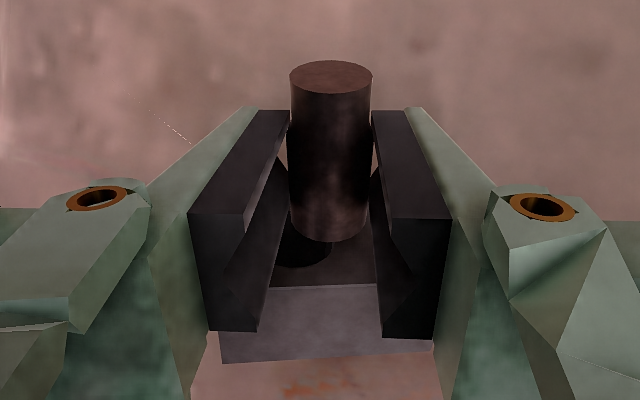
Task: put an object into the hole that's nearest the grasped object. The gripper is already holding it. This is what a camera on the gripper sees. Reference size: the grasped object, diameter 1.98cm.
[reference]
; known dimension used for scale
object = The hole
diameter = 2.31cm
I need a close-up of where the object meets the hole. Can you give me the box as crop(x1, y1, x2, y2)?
crop(110, 0, 450, 340)
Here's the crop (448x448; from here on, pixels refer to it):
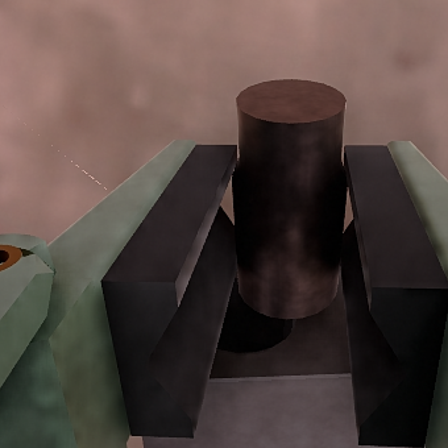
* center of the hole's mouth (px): (241, 312)
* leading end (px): (287, 283)
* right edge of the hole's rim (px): (297, 316)
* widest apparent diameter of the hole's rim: 111 px
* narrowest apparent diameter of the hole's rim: 74 px
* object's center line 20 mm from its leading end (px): (289, 198)
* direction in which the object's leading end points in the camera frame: [0.00, 0.77, 0.64]
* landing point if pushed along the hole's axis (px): (284, 316)
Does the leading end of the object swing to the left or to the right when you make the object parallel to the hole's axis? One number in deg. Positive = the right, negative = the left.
-4
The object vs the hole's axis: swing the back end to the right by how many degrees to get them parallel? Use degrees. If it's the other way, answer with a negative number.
4
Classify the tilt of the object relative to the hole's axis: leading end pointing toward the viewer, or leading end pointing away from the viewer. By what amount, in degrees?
3 degrees away
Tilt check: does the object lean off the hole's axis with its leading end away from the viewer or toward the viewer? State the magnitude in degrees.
3 degrees away
